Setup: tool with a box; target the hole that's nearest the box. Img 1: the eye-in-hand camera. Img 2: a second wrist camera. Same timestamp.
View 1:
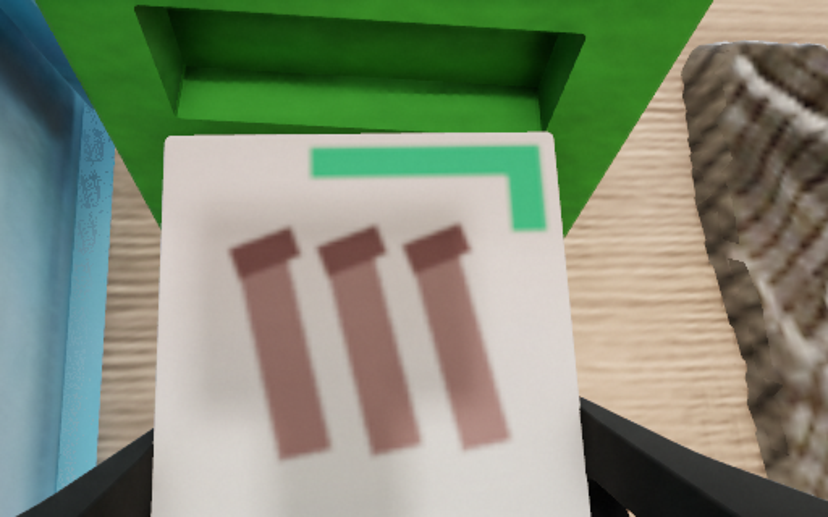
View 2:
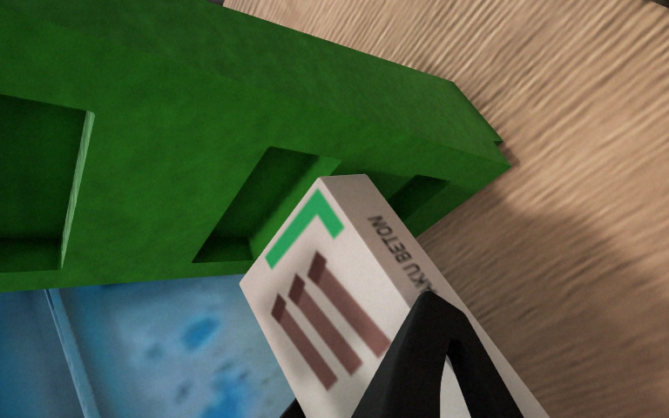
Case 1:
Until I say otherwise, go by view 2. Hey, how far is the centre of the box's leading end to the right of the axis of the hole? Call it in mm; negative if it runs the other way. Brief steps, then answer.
Leading end at x=297, y=232, hole at x=260, y=216
Gap along the axis ≈ 7.0 mm
Pushed straight in, it lands at x=292, y=217
Its miss has a component of 30.2 px right
Scale that way ≈ 2.61 px/mm
Offset = 30.2 / 2.61 = 11.6 mm
=> 11.6
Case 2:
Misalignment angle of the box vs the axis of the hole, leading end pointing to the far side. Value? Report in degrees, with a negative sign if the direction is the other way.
-4
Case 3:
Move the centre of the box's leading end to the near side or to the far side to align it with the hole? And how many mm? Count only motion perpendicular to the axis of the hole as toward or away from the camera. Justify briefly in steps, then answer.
View 2: leading end at x=297, y=232, hole at x=260, y=216
View 1: leading end at x=362, y=158, hole at x=363, y=79
Let g be the gap along the axis, d the offset away from view 2's camera, and s the offset to the right in view 2
s ≈ 11.6 mm
In view 2 it looks 10.0 mm out along the axis: 0.87 g + 0.5 d - 0.02 s = 10.0
In view 1 it looks 0.5 mm across the axis (right is positive): -0.79 d + 0.62 s = 0.5
Solving: g = 6.9 mm, d = 8.5 mm
=> 8.5 mm to the near side
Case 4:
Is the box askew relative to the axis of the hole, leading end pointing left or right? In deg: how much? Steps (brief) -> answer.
Leading end at x=297, y=232
50 mm back along its center line: x=368, y=348
If it were straight, that would be at x=342, y=361
The difference has a component of 29.8 px right
At about 2.99 px/mm, that's 29.8 / 2.99 = 10.0 mm
Its tail end leans asin(10.0 / 50) = 12° that way, so its leading end points left
=> 12° left
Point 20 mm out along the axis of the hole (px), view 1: x=359, y=178
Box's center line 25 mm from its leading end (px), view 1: x=367, y=288
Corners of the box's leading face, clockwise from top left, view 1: x=163, y=133, x=554, y=130, x=521, y=178, x=196, y=183
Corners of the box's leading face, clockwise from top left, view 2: x=318, y=175, x=366, y=172, x=283, y=269, x=237, y=283
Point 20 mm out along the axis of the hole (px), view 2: x=274, y=263
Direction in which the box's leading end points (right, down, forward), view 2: [-0.52, -0.77, 0.36]
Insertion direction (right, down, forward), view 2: [-0.34, -0.82, 0.46]
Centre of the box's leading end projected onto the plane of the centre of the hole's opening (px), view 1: x=364, y=127
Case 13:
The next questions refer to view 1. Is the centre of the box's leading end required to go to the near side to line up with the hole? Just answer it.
Yes
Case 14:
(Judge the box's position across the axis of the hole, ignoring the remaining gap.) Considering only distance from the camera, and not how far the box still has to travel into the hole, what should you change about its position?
Move it closer to the camera
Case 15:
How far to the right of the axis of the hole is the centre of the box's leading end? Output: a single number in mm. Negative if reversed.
0.5
